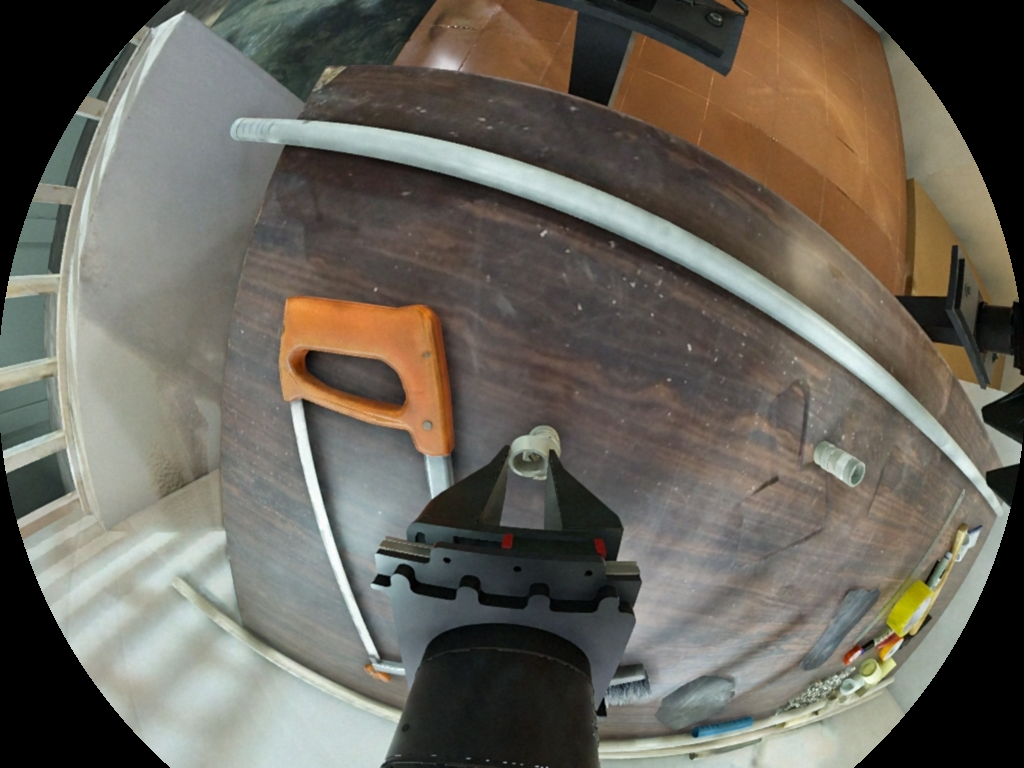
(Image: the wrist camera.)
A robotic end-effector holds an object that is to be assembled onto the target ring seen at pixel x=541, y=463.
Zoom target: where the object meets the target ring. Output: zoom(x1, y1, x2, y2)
zoom(470, 390, 590, 510)
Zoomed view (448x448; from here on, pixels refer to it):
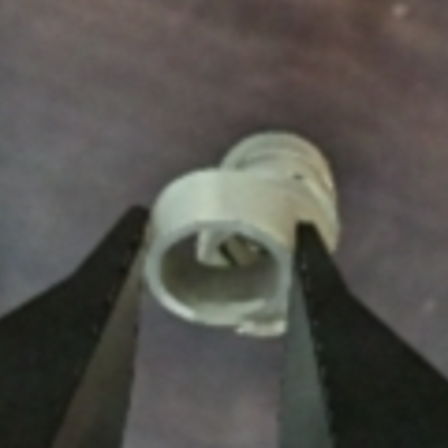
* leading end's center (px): (224, 224)
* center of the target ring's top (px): (265, 274)
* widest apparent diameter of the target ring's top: 137 px
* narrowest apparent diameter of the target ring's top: 124 px
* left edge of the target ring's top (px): (196, 273)
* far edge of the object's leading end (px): (226, 275)
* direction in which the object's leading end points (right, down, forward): [0.10, -0.53, 0.84]
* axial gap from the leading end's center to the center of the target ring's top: 10 mm
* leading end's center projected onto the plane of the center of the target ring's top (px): (226, 200)
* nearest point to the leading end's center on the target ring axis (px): (266, 300)
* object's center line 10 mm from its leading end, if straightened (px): (223, 250)

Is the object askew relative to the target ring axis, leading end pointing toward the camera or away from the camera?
toward

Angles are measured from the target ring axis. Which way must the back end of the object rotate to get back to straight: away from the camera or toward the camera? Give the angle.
Toward the camera, 22°

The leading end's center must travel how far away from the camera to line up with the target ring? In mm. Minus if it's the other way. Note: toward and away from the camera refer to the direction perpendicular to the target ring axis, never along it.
12

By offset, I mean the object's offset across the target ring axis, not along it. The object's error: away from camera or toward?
Toward the camera.

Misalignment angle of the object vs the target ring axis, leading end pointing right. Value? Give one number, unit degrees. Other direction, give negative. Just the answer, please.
3
